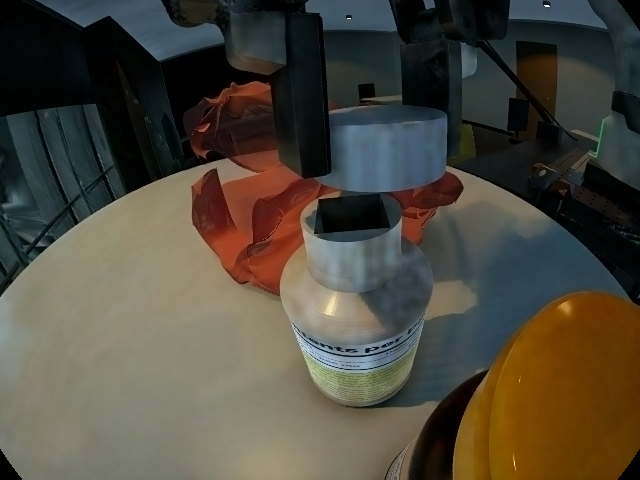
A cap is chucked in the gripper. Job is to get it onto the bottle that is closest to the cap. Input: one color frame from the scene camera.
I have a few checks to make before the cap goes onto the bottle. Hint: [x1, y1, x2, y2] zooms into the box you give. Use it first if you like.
[250, 60, 510, 320]
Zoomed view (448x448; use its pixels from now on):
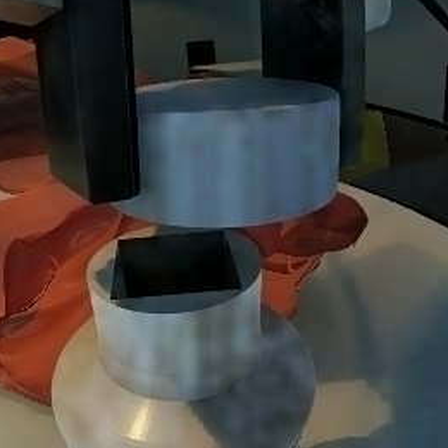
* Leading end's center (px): (221, 179)
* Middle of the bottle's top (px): (173, 261)
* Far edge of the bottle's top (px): (174, 223)
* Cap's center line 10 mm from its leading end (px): (217, 122)
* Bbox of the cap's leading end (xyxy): [107, 150, 337, 227]
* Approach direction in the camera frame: [0.14, 0.81, 0.58]
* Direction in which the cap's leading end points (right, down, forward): [0.14, 0.82, 0.56]
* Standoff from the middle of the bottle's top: 12.8 mm
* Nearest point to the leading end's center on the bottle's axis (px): (166, 193)
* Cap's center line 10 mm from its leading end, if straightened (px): (218, 123)
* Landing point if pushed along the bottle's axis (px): (224, 245)
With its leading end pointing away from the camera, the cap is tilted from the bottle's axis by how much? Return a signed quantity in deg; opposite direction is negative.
-1.4
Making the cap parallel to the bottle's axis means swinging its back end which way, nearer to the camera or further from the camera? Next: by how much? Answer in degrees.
Nearer, 1.4°
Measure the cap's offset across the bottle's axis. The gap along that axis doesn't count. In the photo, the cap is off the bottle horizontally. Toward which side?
The right side
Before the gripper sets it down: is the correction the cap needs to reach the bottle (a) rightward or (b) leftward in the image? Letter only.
b
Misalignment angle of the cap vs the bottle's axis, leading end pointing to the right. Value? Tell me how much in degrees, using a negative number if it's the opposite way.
0.3
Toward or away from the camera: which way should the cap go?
Toward the camera
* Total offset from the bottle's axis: 10.4 mm
